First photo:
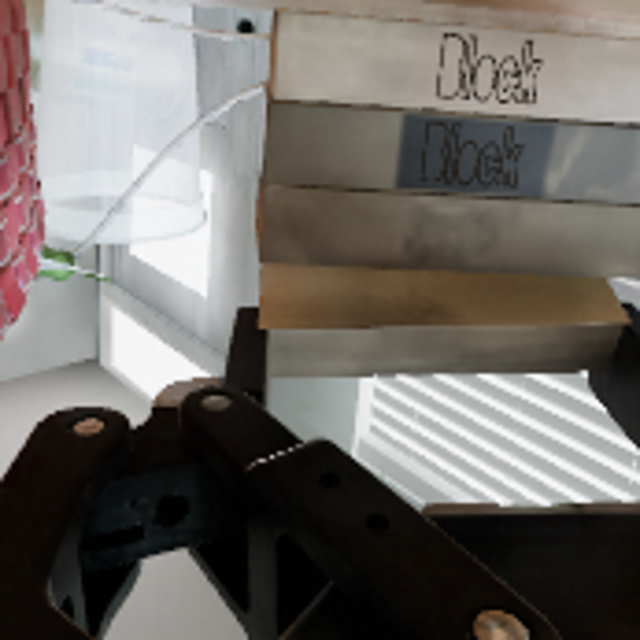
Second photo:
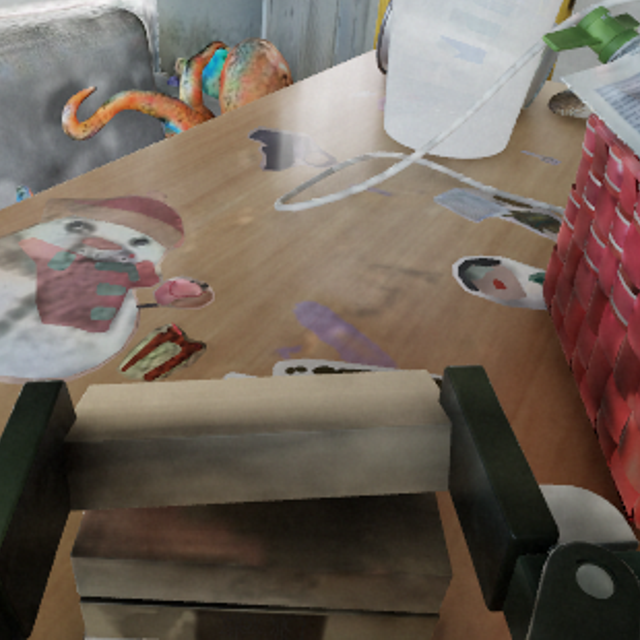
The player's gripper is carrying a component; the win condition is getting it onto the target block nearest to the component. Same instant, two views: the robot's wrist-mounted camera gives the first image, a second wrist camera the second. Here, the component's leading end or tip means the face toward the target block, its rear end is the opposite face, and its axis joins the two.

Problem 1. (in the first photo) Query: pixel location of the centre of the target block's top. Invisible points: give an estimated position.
(441, 252)

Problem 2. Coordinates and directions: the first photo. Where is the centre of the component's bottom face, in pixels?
(436, 285)

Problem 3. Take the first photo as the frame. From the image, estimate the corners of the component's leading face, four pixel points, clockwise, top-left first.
(260, 252), (591, 247), (633, 323), (257, 329)

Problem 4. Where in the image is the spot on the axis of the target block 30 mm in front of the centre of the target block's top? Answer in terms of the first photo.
(423, 385)

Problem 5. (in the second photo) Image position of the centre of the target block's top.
(266, 510)

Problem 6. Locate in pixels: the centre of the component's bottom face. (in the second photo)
(262, 466)

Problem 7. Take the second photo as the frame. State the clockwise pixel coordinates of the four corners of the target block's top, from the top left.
(101, 452), (432, 470), (456, 577), (67, 558)

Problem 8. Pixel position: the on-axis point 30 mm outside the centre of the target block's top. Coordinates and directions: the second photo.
(274, 411)

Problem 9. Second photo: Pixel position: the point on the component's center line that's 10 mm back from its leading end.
(260, 422)

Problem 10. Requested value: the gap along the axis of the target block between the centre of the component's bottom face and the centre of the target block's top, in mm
8.8

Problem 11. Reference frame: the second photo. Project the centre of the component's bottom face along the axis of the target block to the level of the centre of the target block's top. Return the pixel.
(260, 492)

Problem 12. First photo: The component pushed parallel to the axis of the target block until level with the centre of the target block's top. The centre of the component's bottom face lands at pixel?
(441, 246)

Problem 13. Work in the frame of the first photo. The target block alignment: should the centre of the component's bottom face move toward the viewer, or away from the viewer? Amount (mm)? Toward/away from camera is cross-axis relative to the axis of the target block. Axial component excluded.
4.5 mm toward

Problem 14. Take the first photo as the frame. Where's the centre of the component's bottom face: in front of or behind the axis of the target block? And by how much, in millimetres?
4.5 mm behind

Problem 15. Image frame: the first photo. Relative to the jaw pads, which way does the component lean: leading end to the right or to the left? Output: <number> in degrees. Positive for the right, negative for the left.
0

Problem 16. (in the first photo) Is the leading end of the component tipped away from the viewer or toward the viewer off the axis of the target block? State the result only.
Toward

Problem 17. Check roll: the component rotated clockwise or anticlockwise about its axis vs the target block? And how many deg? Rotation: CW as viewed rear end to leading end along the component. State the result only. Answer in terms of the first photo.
3° anticlockwise
